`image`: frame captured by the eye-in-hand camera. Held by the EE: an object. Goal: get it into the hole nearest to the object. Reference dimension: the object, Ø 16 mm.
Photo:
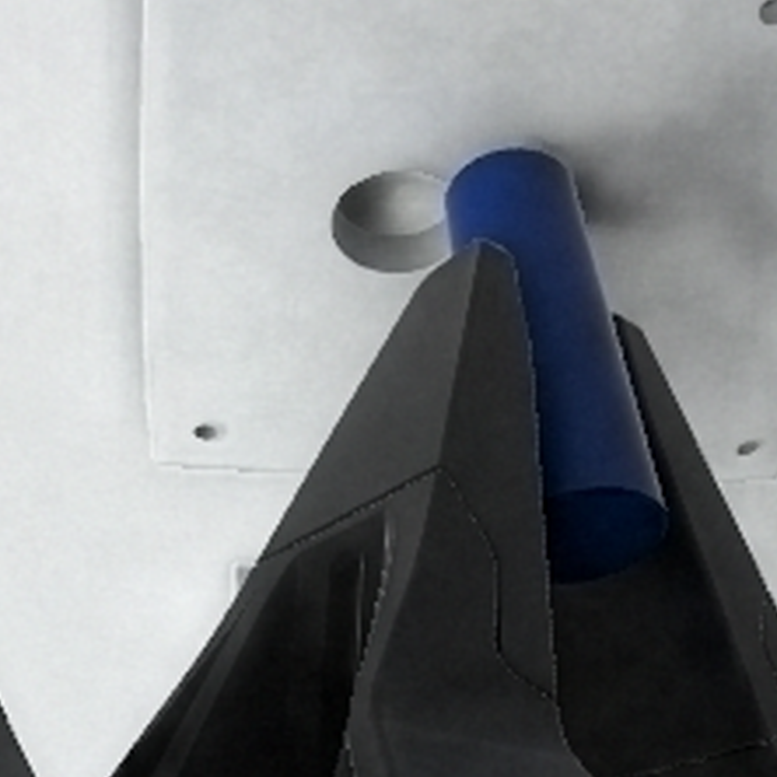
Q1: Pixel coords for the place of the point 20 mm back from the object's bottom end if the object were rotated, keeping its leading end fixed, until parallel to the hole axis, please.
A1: (532, 318)

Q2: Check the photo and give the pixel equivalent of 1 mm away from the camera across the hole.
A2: 5.9

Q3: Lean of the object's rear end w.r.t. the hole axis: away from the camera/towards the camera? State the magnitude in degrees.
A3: 1 deg towards

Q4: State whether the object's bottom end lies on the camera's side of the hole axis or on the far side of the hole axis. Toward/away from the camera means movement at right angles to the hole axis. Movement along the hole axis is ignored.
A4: camera's side

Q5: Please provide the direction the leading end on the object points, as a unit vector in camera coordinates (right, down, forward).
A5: [-0.17, -0.66, 0.73]

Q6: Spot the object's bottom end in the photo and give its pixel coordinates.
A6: (509, 198)

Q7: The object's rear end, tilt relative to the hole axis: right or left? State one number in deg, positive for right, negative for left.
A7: 0

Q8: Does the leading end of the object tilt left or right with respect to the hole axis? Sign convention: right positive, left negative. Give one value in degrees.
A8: 0

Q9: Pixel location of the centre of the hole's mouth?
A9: (400, 224)

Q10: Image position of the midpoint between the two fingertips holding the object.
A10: (517, 297)

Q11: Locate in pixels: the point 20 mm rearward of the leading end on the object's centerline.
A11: (534, 315)
